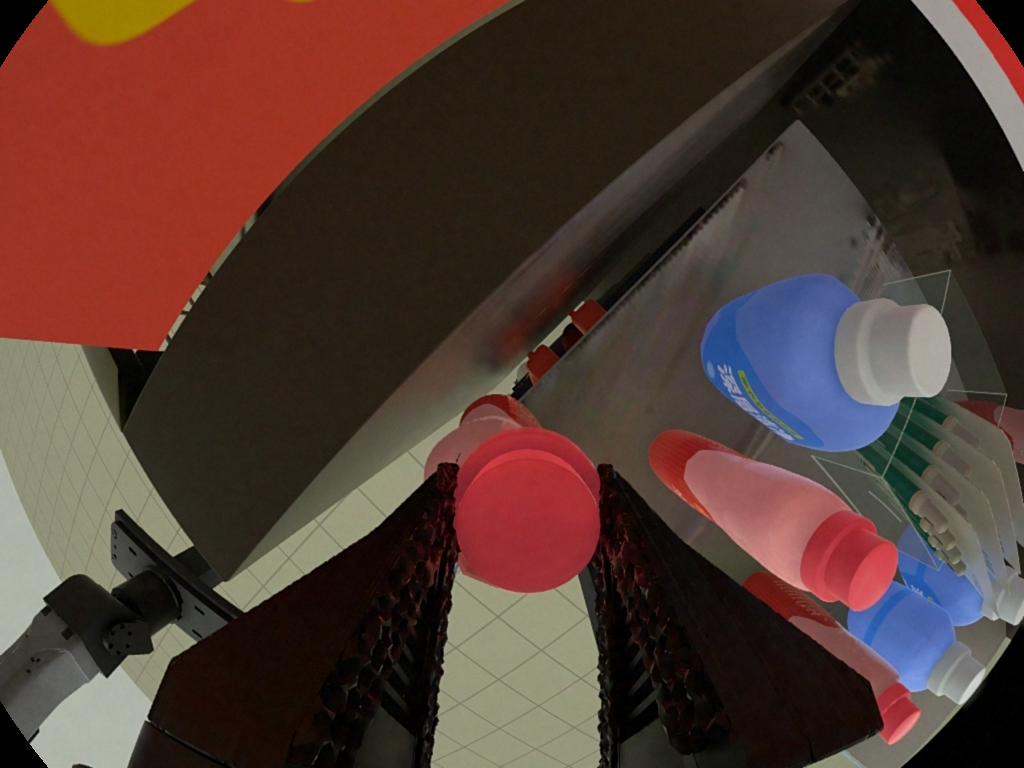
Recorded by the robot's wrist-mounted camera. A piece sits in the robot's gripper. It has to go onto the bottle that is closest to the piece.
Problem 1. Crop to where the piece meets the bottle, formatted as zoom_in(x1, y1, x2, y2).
zoom_in(410, 280, 760, 630)
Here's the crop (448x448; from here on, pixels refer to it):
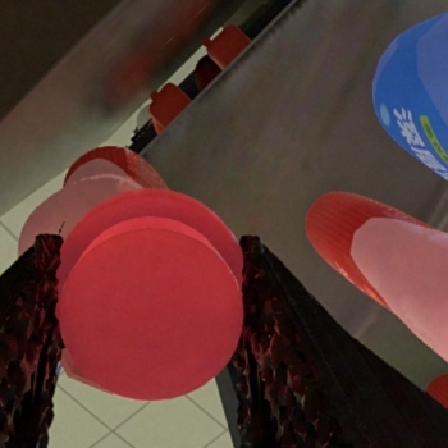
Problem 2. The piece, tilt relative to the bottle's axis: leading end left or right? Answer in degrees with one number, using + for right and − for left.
1
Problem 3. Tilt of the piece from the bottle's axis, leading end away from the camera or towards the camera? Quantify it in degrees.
Away, 5°
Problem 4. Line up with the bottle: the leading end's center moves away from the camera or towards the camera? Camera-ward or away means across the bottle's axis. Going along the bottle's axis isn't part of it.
Away
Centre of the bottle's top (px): (113,338)
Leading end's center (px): (150,279)
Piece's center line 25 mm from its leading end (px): (151,317)
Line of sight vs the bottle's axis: 25°
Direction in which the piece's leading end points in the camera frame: [0.03, 0.05, 1.00]
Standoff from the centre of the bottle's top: 1.3 cm
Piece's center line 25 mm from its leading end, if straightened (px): (152,329)
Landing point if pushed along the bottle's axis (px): (149,261)
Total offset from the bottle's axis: 2.1 cm
